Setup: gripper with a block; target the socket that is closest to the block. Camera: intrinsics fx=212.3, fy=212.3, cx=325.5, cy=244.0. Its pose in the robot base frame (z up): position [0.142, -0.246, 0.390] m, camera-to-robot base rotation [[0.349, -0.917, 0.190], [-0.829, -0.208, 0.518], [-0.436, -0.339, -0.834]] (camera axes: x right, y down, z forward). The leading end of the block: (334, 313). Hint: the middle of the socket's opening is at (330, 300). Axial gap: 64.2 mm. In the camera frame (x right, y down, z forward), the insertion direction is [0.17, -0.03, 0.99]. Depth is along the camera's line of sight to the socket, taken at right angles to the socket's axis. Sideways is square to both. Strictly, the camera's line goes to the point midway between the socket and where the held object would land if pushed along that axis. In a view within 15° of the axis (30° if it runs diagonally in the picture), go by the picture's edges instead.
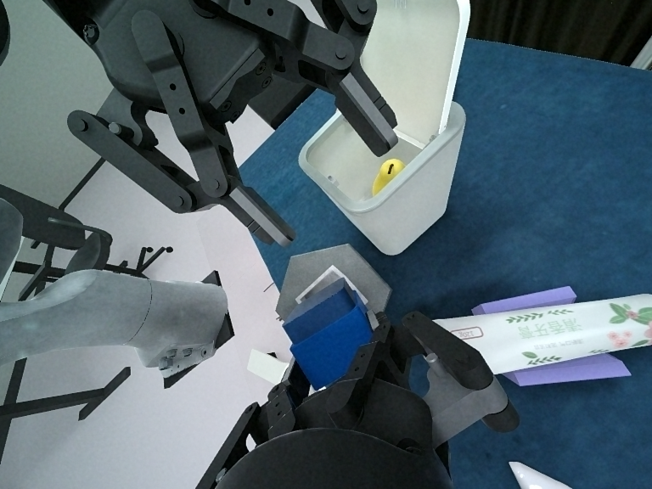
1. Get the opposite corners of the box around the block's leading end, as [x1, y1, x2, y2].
[301, 278, 374, 349]

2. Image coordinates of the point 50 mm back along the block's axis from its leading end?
(331, 333)

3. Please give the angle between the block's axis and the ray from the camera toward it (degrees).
19 deg

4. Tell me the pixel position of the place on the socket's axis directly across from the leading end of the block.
(321, 318)

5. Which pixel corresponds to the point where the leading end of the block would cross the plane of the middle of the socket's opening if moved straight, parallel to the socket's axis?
(340, 296)

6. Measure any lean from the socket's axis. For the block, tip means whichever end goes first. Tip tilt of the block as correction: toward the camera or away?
As correction, the tip should be tilted 3° toward the camera.

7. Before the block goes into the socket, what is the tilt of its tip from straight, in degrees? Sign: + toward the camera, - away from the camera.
-3°

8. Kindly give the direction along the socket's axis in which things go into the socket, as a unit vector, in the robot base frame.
[0.27, 0.38, -0.89]

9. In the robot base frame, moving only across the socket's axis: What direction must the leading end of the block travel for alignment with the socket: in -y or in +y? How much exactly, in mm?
+y, 11.5 mm

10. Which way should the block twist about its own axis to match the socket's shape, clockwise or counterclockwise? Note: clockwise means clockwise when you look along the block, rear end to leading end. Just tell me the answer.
counterclockwise

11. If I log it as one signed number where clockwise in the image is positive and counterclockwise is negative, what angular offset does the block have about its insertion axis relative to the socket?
10°

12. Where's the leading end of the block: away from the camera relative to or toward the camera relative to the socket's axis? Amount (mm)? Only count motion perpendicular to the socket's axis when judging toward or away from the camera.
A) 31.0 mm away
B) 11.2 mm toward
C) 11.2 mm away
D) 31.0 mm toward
B
